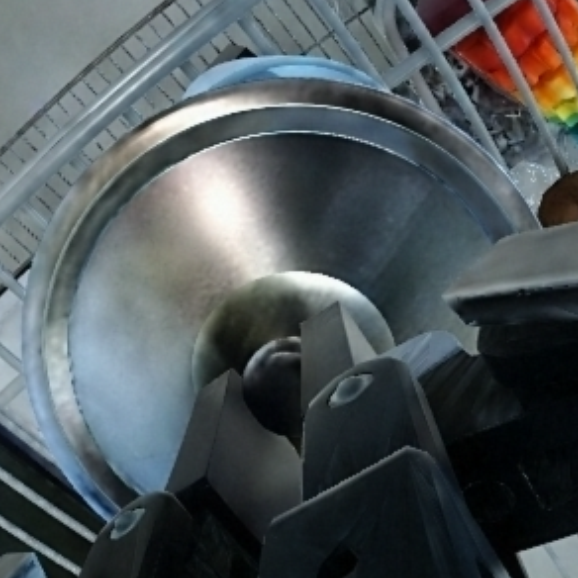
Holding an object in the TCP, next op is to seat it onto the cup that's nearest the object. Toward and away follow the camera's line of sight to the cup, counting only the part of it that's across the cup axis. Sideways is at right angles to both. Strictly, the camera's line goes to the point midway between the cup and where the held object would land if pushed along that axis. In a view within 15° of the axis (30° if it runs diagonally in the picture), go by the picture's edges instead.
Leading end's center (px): (294, 364)
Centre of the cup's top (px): (297, 194)
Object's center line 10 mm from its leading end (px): (295, 386)
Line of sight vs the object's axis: 21 deg
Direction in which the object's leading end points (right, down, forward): [0.04, -0.35, 0.93]
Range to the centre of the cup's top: 11.4 cm
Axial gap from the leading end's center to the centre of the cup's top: 13.3 mm
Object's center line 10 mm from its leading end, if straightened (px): (307, 395)
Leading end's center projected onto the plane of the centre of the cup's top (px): (279, 328)
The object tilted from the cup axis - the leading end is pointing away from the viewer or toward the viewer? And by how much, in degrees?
Away, 15 deg
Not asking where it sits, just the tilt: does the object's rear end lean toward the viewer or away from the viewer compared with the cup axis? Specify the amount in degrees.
Toward, 15 deg
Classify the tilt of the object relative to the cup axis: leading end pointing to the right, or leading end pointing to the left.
Right
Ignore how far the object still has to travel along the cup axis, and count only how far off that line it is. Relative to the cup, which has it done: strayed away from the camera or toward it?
away
